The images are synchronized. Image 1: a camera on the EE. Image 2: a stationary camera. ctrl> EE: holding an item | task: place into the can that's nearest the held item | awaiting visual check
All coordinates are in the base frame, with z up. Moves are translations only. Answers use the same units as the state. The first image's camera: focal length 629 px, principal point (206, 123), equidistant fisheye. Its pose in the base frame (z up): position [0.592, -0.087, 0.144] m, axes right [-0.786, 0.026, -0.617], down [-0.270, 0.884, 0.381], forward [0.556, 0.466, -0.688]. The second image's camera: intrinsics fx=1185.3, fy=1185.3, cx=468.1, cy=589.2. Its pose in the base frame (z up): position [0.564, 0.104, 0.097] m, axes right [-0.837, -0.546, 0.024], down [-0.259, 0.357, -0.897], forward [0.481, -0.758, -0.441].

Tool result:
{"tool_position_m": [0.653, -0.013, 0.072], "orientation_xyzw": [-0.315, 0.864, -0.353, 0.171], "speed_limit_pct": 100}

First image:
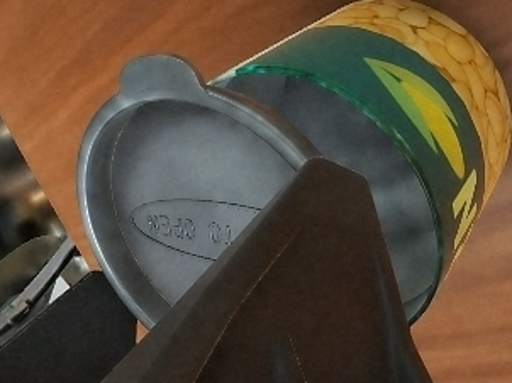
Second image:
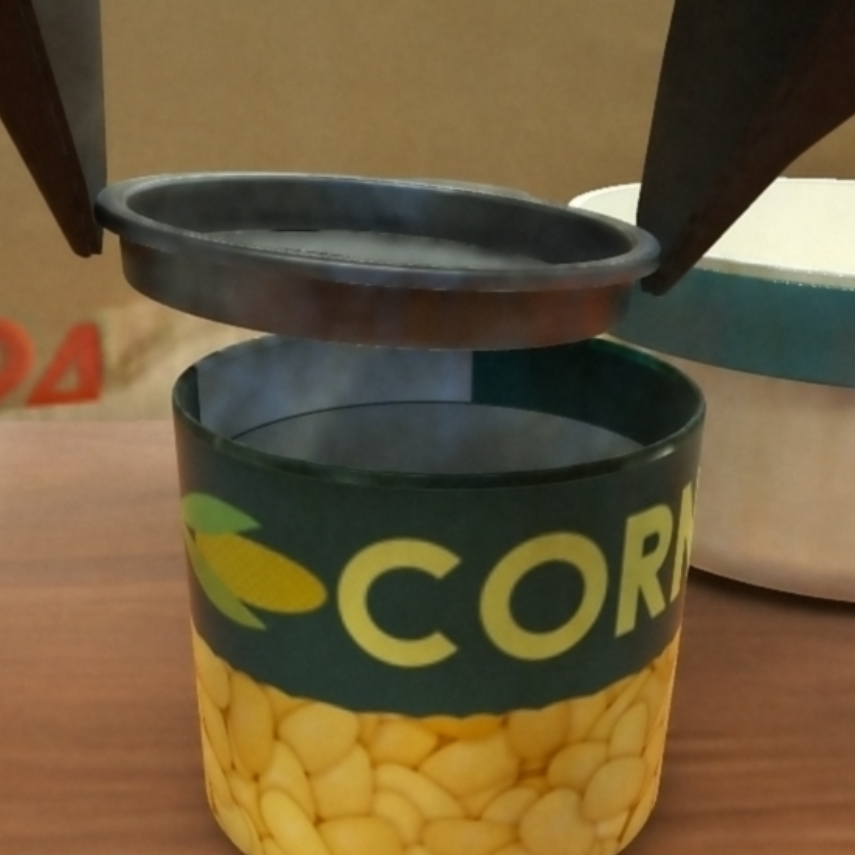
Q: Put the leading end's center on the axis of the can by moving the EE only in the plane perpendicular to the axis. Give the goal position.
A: [0.644, -0.013, 0.072]

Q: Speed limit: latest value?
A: 100%

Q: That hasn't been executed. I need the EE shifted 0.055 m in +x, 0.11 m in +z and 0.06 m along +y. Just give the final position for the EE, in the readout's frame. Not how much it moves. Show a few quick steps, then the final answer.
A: Now at [0.653, -0.013, 0.072]
Move by [0.055, 0.060, 0.110]
x: 0.653 + 0.055 = 0.708
y: -0.013 + 0.060 = 0.047
z: 0.072 + 0.110 = 0.182
Answer: [0.708, 0.047, 0.182]
